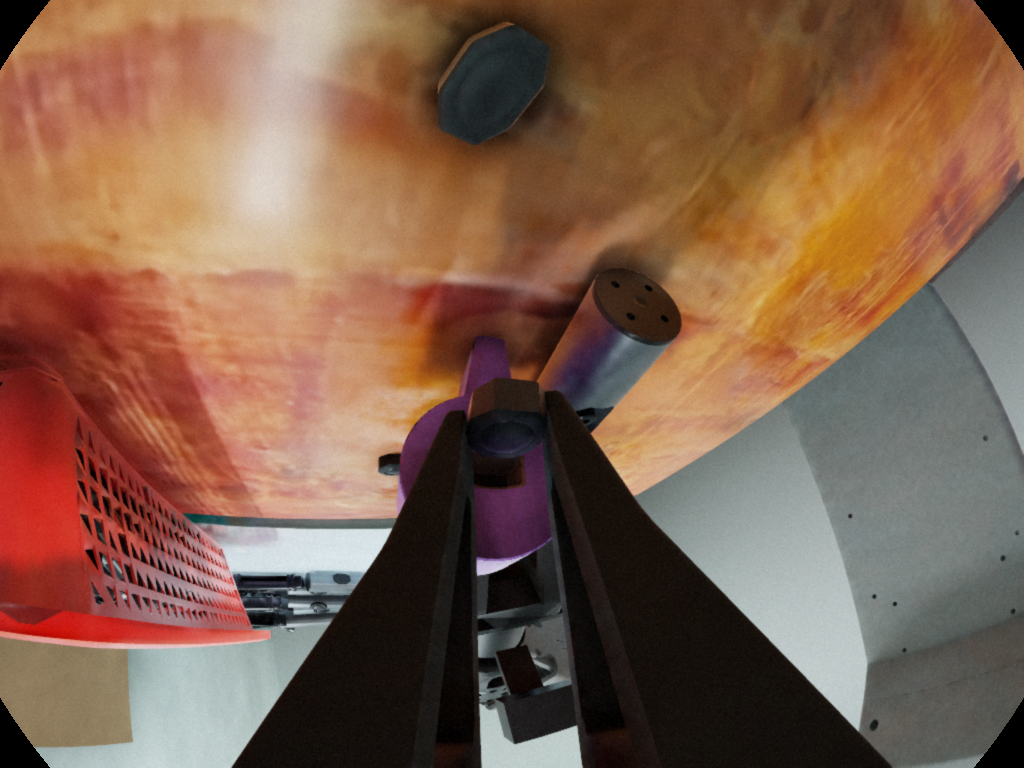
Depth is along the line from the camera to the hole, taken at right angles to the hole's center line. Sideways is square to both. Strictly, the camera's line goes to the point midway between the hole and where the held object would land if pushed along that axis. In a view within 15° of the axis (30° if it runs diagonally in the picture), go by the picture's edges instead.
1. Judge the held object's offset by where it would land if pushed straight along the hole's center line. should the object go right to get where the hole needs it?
yes
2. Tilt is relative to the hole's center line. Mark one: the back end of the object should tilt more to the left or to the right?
right
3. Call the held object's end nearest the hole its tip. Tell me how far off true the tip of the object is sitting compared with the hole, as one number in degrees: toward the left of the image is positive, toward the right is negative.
-2°
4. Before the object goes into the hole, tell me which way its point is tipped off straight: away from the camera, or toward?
Away
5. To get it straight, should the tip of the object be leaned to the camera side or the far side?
Lean it 6° to the camera side.
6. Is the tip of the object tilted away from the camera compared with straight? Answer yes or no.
yes
